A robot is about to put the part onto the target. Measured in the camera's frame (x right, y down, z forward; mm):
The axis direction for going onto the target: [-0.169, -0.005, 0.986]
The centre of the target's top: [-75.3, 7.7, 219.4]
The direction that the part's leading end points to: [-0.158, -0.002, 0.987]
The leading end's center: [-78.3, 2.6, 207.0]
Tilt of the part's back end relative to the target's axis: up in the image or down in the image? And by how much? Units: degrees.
0°

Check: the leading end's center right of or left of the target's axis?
Left

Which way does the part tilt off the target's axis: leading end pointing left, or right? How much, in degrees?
Right, 1°

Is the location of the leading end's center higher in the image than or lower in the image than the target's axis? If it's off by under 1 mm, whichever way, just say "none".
Higher
